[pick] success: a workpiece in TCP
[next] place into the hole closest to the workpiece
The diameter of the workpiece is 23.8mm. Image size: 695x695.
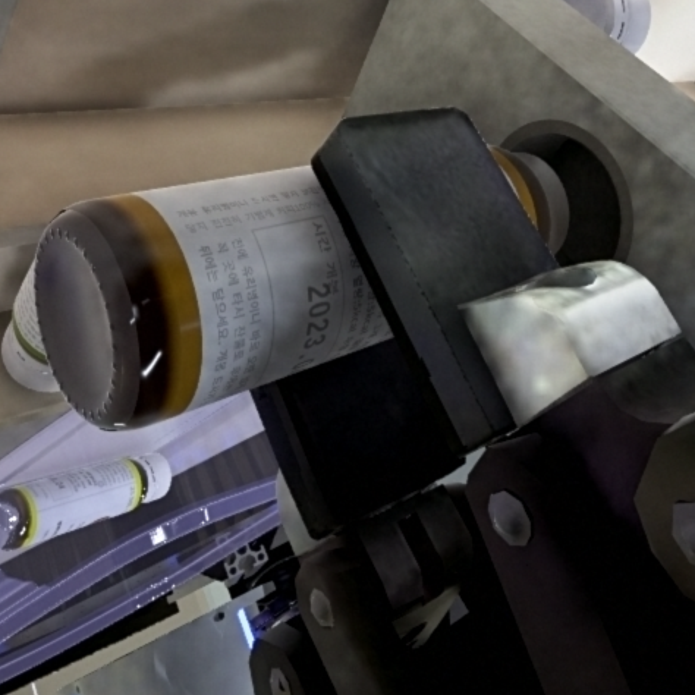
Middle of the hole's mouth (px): (551, 212)
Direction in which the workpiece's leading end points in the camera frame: [0.70, -0.13, 0.70]
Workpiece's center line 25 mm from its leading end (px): (408, 238)

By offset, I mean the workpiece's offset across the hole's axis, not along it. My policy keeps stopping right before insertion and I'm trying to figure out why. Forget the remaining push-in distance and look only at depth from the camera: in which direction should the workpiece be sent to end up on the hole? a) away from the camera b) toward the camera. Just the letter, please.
b
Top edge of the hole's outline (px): (534, 134)
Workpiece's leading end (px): (522, 208)
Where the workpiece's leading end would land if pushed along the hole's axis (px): (527, 207)
